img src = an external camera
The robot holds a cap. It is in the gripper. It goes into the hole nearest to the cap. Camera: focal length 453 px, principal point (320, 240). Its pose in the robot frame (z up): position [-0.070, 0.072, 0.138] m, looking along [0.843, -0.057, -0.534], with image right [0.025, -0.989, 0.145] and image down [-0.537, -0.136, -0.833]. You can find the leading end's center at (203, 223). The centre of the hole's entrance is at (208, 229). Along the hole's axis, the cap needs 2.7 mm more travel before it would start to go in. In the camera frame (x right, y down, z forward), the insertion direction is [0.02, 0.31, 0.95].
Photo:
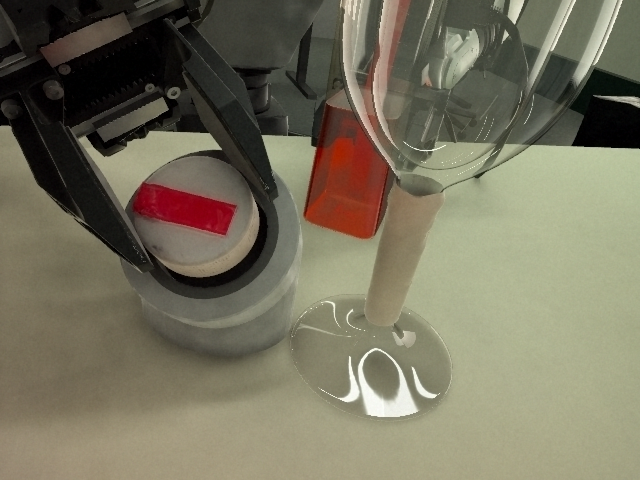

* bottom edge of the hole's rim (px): (204, 287)
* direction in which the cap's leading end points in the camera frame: [-0.01, 0.31, 0.95]
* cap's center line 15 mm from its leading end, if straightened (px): (191, 207)
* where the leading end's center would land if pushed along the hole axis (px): (205, 225)
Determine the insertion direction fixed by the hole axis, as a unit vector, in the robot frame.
[0.64, -0.11, -0.76]
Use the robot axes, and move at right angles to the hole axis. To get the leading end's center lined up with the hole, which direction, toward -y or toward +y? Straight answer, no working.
-y
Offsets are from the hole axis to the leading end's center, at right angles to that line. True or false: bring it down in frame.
True
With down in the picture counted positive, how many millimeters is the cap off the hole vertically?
-1.5 mm
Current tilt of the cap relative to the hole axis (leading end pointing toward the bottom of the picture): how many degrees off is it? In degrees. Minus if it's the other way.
0
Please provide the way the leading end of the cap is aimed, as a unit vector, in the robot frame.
[0.64, -0.09, -0.77]
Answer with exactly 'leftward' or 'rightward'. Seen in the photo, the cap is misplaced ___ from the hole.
leftward
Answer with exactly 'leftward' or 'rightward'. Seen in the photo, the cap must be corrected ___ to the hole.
rightward
